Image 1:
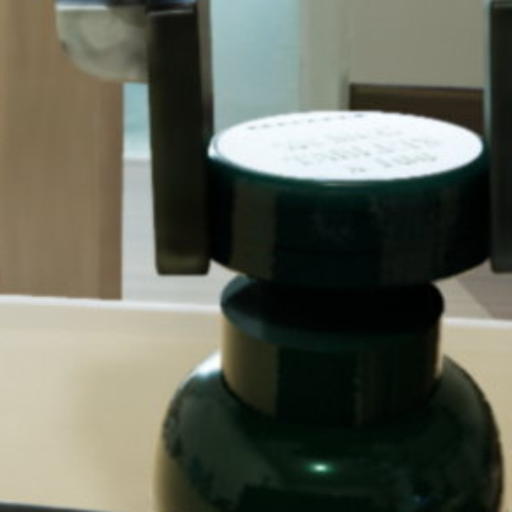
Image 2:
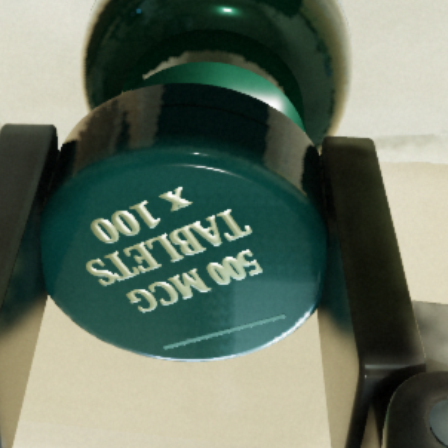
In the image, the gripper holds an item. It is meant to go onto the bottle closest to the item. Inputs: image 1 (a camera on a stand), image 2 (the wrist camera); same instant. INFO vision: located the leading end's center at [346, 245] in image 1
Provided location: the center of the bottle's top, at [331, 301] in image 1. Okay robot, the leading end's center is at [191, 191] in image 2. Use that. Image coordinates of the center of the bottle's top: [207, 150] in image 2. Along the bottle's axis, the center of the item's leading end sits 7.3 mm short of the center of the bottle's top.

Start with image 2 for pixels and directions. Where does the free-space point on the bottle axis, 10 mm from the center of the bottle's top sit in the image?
[203, 190]
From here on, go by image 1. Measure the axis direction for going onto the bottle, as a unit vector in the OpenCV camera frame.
[0.03, 0.90, 0.44]
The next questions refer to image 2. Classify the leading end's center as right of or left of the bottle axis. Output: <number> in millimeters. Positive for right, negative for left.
-1.7
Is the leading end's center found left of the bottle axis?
Yes
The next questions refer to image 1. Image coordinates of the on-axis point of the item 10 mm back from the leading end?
[347, 174]
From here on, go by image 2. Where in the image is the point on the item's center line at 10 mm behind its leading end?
[185, 245]
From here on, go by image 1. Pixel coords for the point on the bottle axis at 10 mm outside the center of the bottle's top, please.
[332, 234]
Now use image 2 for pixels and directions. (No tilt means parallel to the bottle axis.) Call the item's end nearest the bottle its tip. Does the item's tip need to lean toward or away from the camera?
It needs to lean away from the camera.
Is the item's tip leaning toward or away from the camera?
It's leaning toward the camera.
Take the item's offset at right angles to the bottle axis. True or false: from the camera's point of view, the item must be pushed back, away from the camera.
False
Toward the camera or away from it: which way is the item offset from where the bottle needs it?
Away
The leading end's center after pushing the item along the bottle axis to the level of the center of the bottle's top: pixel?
[194, 162]
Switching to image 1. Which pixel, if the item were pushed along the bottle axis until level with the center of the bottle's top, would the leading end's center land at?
[345, 293]
